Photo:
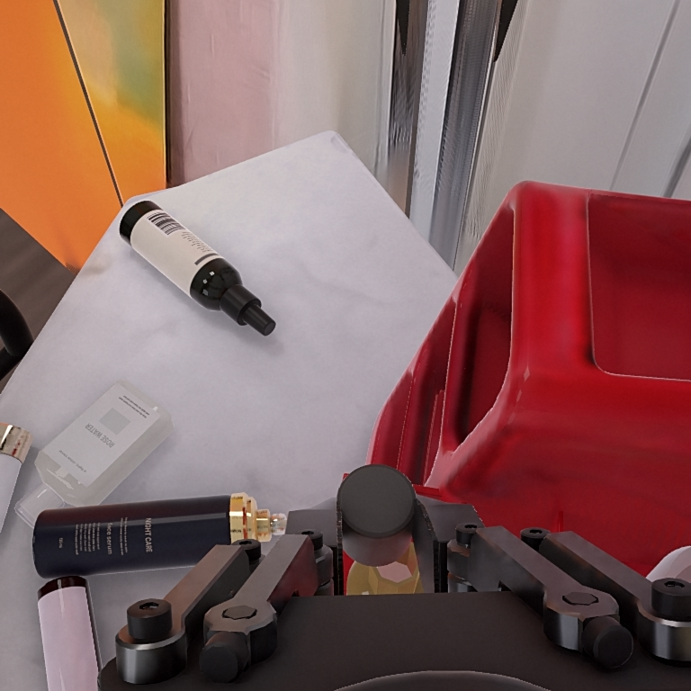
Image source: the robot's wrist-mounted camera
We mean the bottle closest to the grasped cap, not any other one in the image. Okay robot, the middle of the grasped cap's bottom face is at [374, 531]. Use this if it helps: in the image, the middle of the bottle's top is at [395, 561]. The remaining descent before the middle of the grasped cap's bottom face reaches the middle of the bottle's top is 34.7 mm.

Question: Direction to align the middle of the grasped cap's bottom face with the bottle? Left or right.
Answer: Right
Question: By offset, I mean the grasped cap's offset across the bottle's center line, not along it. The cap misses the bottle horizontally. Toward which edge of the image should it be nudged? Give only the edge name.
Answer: right
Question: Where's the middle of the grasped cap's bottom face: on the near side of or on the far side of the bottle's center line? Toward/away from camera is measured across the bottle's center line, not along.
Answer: Near side
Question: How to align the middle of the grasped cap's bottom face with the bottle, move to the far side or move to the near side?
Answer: Far side
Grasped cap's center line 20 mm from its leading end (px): [376, 503]
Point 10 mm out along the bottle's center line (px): [397, 550]
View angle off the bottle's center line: 19.9 deg
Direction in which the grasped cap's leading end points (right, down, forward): [0.01, 0.58, 0.82]
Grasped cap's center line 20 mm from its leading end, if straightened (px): [376, 503]
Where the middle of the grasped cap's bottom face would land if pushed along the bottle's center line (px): [372, 571]
